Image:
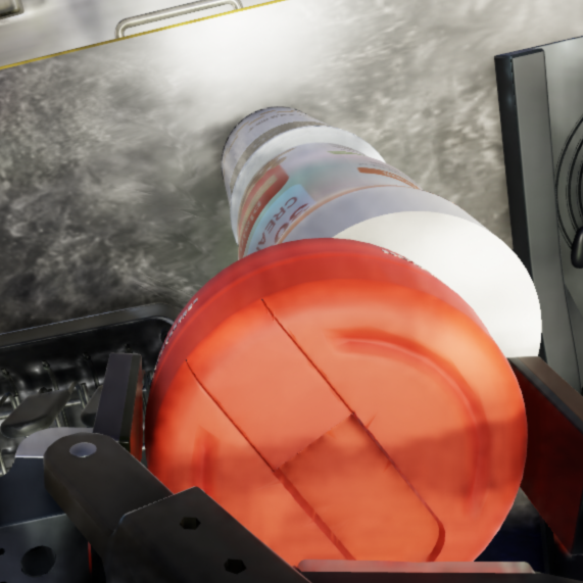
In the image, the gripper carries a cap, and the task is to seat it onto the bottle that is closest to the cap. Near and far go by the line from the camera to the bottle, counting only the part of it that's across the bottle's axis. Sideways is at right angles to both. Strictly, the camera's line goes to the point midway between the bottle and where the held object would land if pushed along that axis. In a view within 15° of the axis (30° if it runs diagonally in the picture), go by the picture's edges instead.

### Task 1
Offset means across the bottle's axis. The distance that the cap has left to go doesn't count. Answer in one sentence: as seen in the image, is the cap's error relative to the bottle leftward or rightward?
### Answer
Its error is leftward.
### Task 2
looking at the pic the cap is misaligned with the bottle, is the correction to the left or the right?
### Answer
to the right
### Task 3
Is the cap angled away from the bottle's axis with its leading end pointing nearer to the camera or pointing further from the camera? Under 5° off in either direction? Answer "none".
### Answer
none
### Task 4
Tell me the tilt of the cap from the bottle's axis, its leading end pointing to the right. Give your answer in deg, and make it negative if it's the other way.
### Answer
-1
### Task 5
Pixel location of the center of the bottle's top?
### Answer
(403, 348)
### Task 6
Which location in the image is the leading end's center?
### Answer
(313, 401)
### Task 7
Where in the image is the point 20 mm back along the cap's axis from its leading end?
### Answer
(329, 444)
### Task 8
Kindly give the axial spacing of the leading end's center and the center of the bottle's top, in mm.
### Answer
17.9
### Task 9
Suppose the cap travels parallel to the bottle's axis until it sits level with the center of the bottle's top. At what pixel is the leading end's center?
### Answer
(302, 370)
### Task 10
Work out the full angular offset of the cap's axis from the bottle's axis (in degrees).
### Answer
2
